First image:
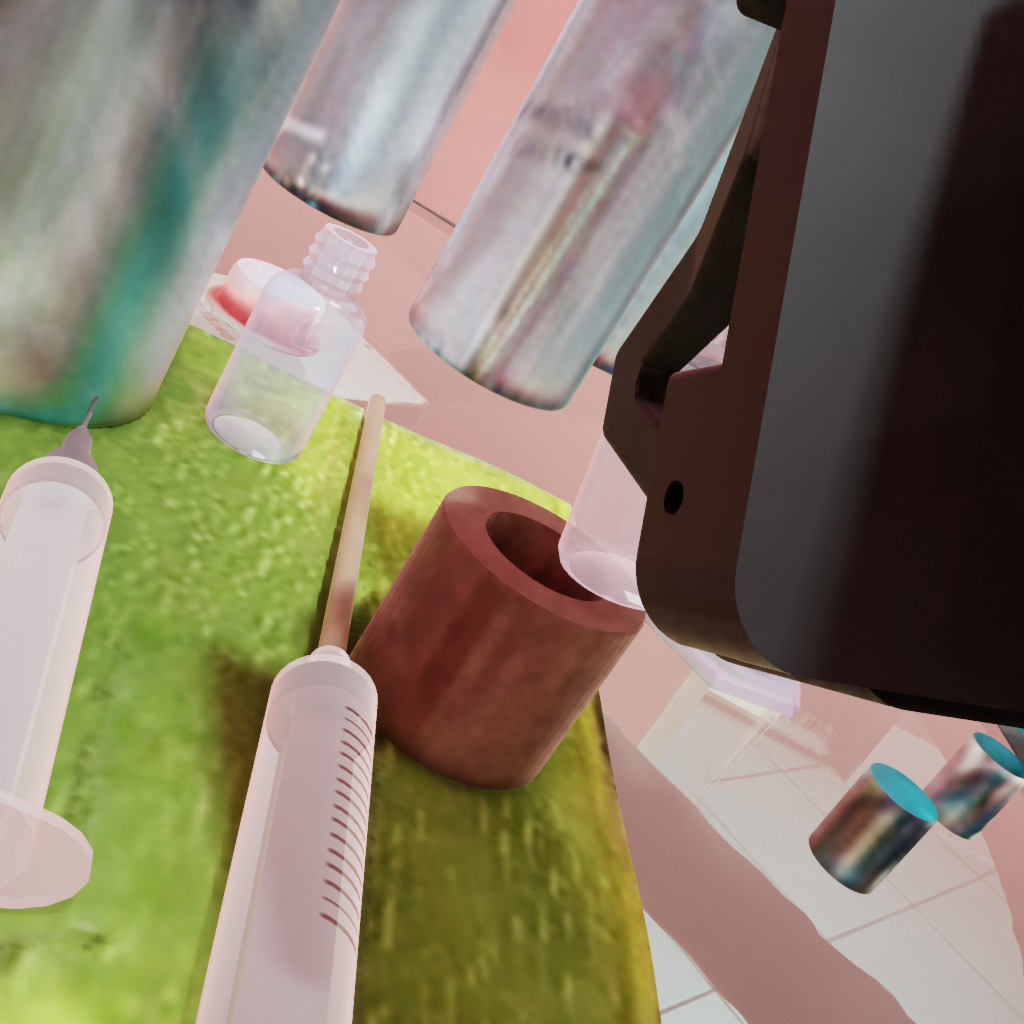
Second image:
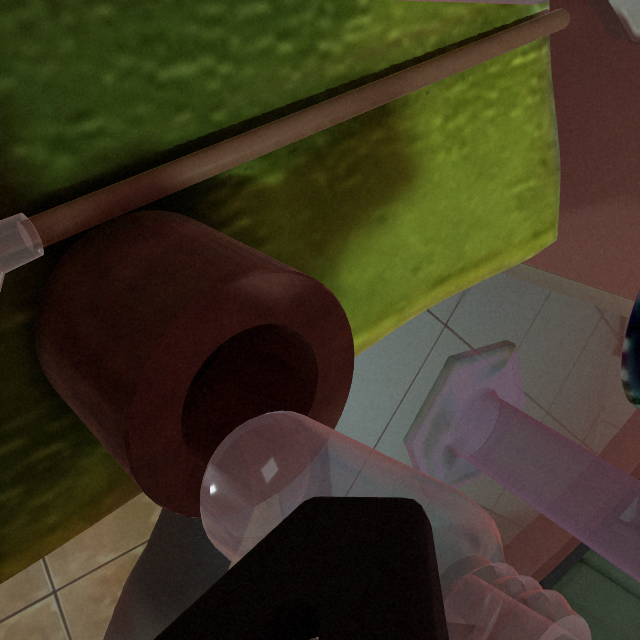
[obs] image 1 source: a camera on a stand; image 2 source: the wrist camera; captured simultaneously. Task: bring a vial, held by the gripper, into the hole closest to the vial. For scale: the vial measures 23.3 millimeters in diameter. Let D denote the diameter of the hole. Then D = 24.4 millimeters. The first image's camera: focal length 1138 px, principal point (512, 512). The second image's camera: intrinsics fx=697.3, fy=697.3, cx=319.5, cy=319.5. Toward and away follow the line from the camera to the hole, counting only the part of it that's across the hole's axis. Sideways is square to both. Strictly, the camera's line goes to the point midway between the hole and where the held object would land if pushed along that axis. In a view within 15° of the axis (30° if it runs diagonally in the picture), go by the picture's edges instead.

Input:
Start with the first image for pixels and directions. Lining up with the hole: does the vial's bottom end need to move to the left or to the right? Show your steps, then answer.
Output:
Leading end at (618, 578), hole at (547, 555)
Gap along the axis ≈ 3.5 mm
Pushed straight in, it lands at (607, 594)
Its miss has a component of 71.5 px to the right
Scale that way ≈ 5.84 px/mm
Offset = 71.5 / 5.84 = 12.2 mm
Final answer: left
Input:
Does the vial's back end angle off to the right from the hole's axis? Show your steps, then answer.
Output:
Leading end at (618, 578)
30 mm back along its center line: (685, 420)
If it were straight, that would be at (717, 435)
The difference has a component of 34.7 px to the left
At about 6.25 px/mm, that's 34.7 / 6.25 = 5.6 mm
Its back end leans asin(5.6 / 30) = 11° that way, so its leading end points to the right
Final answer: no
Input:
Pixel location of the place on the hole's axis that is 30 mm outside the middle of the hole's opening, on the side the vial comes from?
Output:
(641, 411)
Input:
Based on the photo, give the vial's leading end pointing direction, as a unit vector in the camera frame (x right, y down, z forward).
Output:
[-0.32, 0.87, 0.38]
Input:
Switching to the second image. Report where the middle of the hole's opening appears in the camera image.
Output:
(254, 400)
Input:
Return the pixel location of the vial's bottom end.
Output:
(262, 480)
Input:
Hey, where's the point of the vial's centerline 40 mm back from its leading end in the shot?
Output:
(459, 612)
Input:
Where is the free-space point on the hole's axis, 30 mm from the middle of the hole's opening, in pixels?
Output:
(394, 507)
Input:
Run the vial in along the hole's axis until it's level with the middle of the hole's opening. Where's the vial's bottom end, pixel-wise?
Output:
(249, 469)
